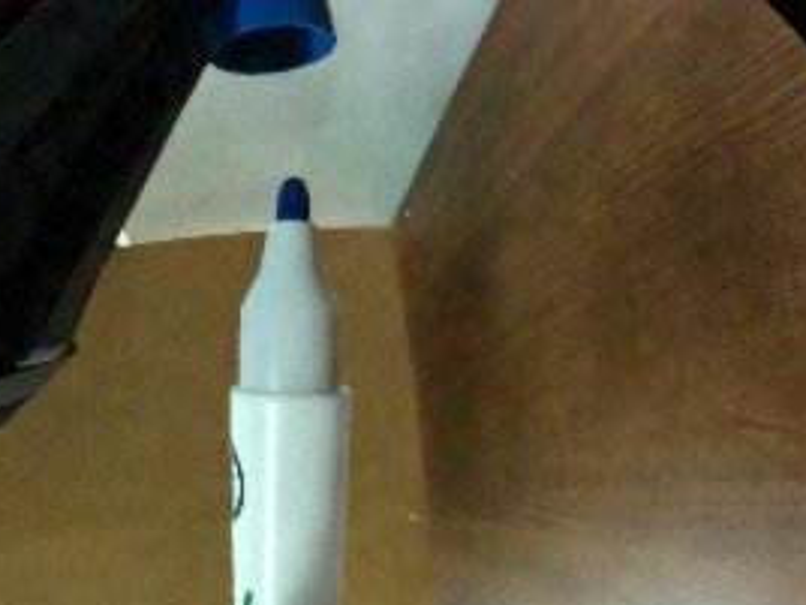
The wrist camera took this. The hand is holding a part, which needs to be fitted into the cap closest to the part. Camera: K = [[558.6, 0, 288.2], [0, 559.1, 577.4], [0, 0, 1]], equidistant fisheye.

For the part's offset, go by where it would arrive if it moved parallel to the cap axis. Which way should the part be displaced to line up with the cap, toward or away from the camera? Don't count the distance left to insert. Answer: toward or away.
toward
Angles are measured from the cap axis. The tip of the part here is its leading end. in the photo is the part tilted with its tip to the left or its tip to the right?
right
